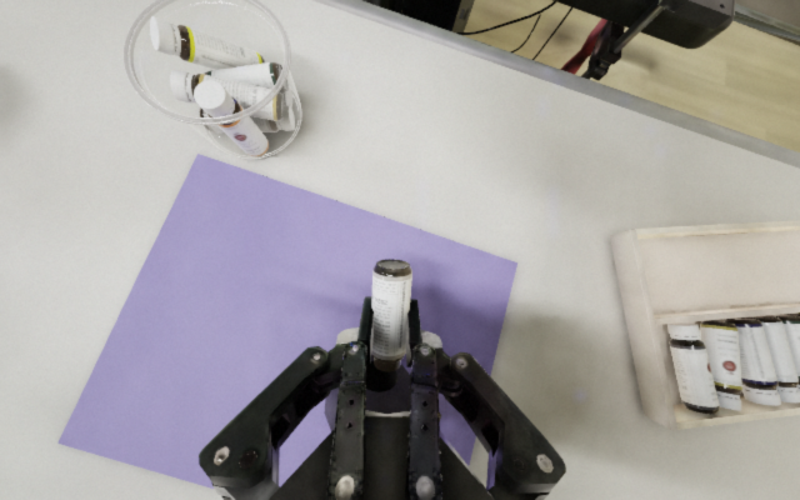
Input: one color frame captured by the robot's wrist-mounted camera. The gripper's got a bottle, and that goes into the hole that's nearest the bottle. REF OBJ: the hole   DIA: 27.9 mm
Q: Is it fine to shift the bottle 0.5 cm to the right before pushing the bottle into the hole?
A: Not yet. That move goes the wrong way. Tilt the bottle's tail end 6 degrees to the right and 3 degrees toward the viewer, pivoting on its leading end. Move the bottle 0.5 cm to the left. Then slide it straight in.
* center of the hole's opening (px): (377, 375)
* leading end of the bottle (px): (387, 362)
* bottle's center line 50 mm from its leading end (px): (391, 294)
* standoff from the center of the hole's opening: 1.2 cm
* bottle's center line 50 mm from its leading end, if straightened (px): (399, 297)
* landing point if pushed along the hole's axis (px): (385, 376)
